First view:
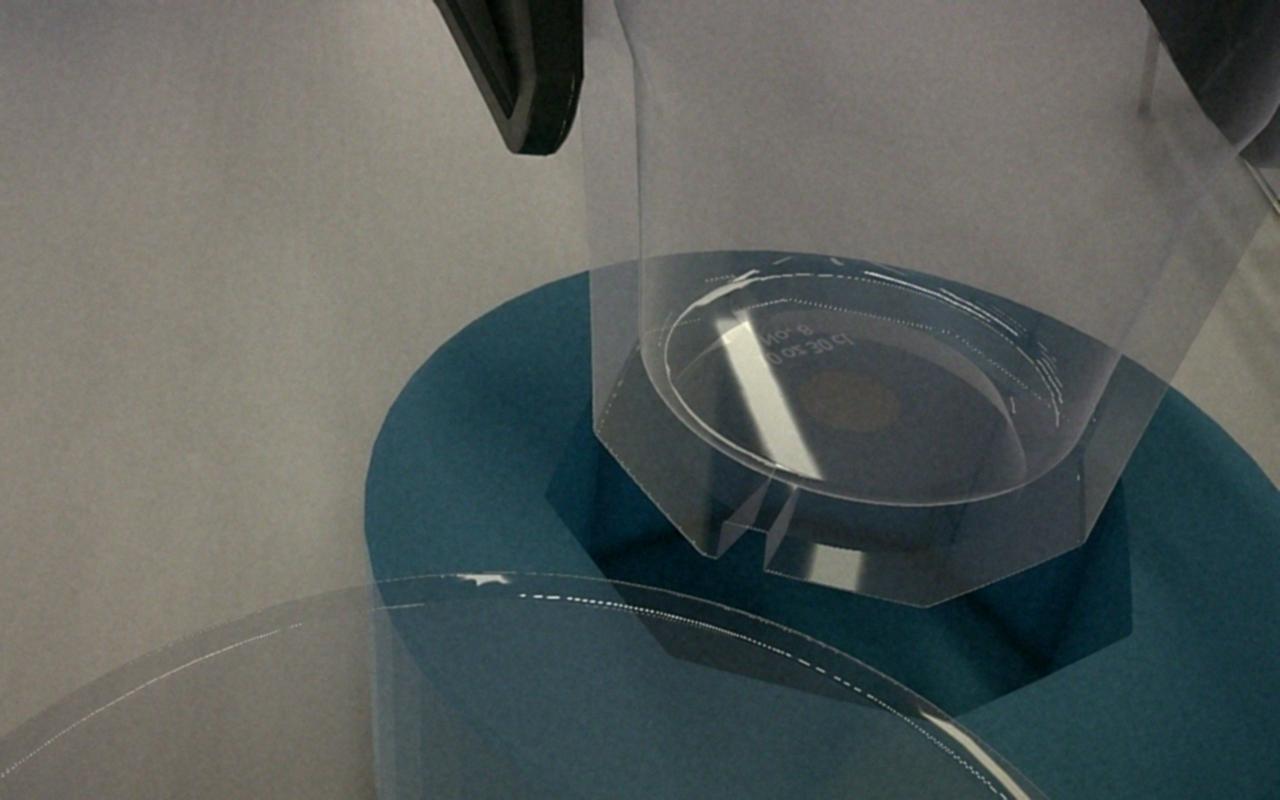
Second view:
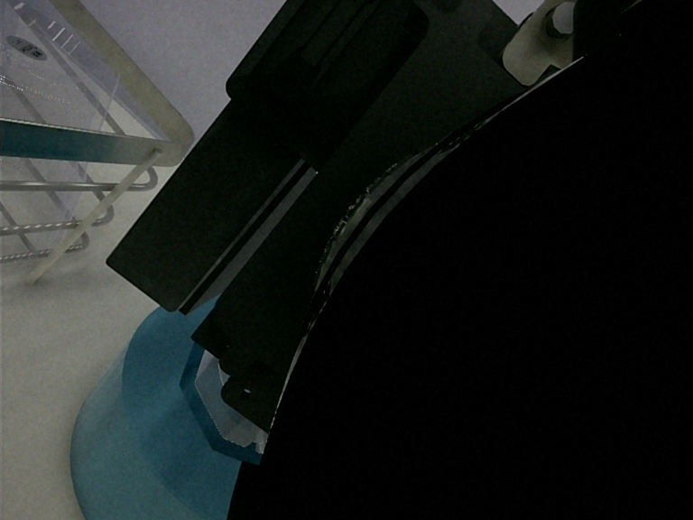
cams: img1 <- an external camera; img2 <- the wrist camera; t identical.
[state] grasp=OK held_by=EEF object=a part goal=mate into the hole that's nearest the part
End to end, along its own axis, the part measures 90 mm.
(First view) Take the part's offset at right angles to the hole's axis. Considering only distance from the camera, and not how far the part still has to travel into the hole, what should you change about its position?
Move it closer to the camera

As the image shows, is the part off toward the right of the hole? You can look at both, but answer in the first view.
No

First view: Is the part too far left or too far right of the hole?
left

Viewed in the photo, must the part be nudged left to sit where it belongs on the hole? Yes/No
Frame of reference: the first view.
No
